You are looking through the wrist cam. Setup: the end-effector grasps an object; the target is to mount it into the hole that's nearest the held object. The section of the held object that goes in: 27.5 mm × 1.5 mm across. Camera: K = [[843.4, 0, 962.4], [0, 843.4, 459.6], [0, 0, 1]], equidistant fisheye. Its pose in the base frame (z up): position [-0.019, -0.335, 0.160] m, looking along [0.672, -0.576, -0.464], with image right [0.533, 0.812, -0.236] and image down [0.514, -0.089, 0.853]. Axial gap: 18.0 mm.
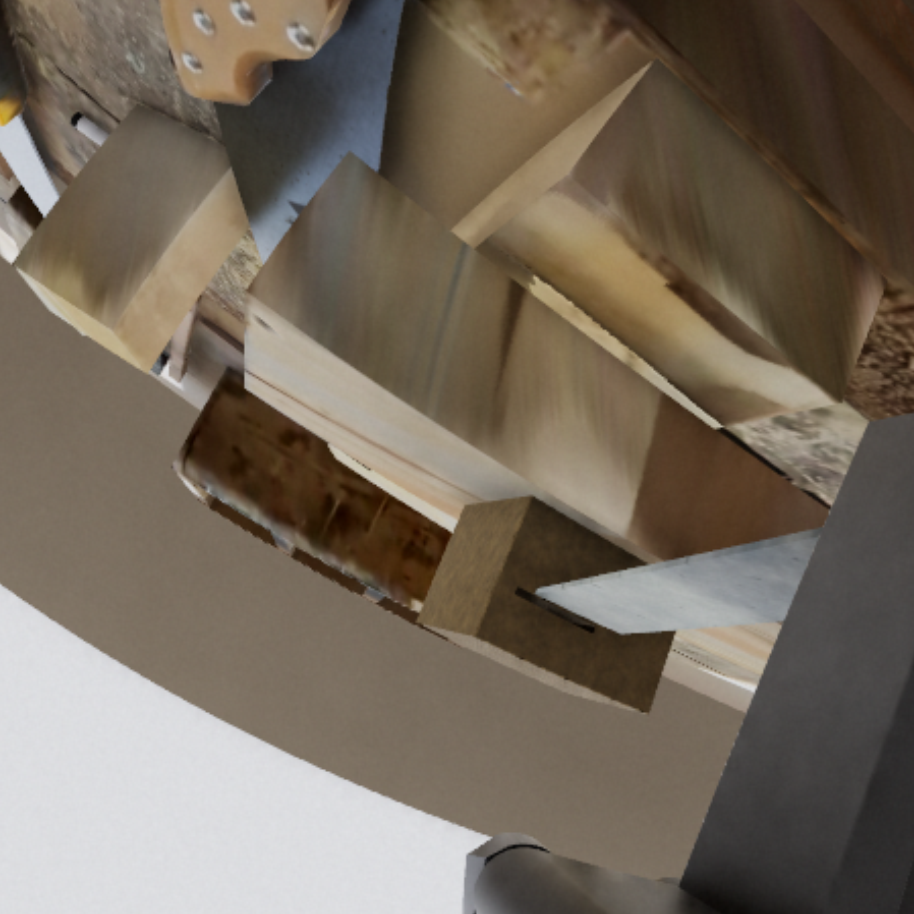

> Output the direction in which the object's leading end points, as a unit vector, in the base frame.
[0.13, -0.99, 0.05]

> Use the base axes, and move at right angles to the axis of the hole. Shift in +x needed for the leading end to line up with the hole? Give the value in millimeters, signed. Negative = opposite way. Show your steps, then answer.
Move down in the image ≈ 0.4 mm, along [0.33, 0.00, 0.94]
Move away from the camera ≈ 1.9 mm, along [0.94, 0.00, -0.33]
x: 0.4 × 0.33 + 1.9 × 0.94 = 1.9 mm
So: 1.9

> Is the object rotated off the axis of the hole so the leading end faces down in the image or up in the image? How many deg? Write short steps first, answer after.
Leading end at (579, 612)
50 mm back along its center line: (665, 600)
If it were straight, that would be at (684, 622)
The difference has a component of 19.8 px up in the image
At about 4.49 px/mm, that's 19.8 / 4.49 = 4.4 mm
Its tail end leans asin(4.4 / 50) = 5° that way, so its leading end points down in the image
So: Down, 5 degrees

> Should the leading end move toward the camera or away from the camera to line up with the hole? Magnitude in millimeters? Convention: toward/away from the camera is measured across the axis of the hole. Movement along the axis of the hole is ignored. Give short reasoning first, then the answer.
Leading end at (579, 612), hole at (556, 611)
Gap along the axis ≈ 18.0 mm
Pushed straight in, it lands at (550, 608)
Its miss has a component of 5.8 px toward the camera
Scale that way ≈ 3.03 px/mm
Offset = 5.8 / 3.03 = 1.9 mm
So: Away, 1.9 mm

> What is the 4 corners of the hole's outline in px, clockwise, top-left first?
(517, 586), (595, 626), (593, 634), (514, 594)

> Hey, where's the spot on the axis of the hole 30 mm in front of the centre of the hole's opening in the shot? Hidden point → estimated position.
(607, 616)

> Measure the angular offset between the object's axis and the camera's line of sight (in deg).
23 degrees

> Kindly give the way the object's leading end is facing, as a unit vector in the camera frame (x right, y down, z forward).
[-0.75, 0.20, 0.64]

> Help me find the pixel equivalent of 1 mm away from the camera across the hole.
3.0

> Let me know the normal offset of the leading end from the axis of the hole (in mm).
2.0 mm
